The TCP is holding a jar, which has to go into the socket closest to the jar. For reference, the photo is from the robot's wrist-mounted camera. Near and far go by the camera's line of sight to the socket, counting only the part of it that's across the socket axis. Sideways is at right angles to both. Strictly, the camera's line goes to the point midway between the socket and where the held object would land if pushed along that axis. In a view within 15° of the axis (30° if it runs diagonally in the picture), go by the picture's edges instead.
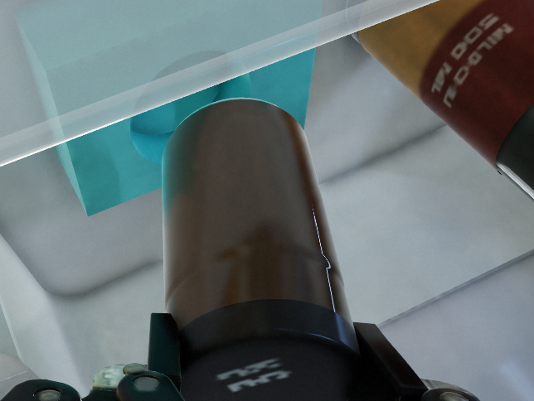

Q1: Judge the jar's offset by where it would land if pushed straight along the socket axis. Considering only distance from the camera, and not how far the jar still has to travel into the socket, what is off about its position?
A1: It is too close to the camera
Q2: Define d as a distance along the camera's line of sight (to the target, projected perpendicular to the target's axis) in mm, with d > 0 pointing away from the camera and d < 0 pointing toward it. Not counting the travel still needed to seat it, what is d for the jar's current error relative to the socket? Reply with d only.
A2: -3.3
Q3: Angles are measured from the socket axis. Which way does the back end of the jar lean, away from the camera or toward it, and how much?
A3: Toward the camera, 15 degrees.
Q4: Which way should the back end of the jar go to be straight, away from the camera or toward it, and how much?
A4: Away from the camera, 15 degrees.
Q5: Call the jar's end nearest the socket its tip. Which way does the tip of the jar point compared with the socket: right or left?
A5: Right
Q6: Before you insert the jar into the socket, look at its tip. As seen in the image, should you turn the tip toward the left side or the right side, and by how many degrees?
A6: The left side, 18 degrees
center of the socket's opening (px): (191, 111)
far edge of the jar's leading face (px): (257, 196)
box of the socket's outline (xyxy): [130, 50, 250, 164]
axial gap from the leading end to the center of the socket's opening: 0.0306 m
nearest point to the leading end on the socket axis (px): (229, 163)
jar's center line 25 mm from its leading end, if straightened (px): (269, 202)
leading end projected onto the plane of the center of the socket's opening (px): (194, 101)
